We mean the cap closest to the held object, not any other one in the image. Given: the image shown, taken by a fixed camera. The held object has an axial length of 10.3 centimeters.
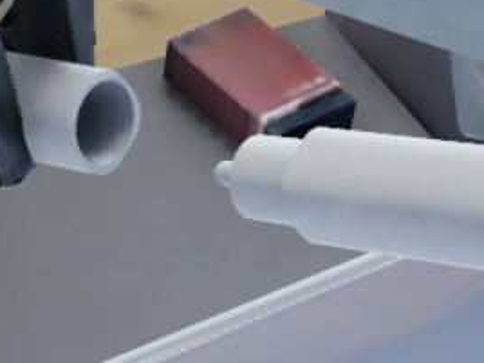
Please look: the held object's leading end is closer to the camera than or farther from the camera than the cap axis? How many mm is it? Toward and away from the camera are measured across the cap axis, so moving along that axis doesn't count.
0.5 mm closer
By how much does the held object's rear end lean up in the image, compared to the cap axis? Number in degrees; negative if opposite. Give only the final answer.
+3.3
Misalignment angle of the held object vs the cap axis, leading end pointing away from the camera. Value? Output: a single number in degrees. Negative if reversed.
+2.0
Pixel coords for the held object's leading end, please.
(217, 171)
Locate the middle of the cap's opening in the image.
(105, 122)
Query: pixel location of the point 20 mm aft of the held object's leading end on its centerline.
(347, 189)
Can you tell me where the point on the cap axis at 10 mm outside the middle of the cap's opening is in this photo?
(163, 134)
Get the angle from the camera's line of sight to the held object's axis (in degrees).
50.1
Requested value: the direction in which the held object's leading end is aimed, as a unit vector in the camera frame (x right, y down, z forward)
[-0.73, -0.12, 0.67]
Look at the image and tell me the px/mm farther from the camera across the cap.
5.1
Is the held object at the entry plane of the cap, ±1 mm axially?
no
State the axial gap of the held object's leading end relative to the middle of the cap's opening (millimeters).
20.0
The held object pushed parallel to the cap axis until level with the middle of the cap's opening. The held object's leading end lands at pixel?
(97, 146)
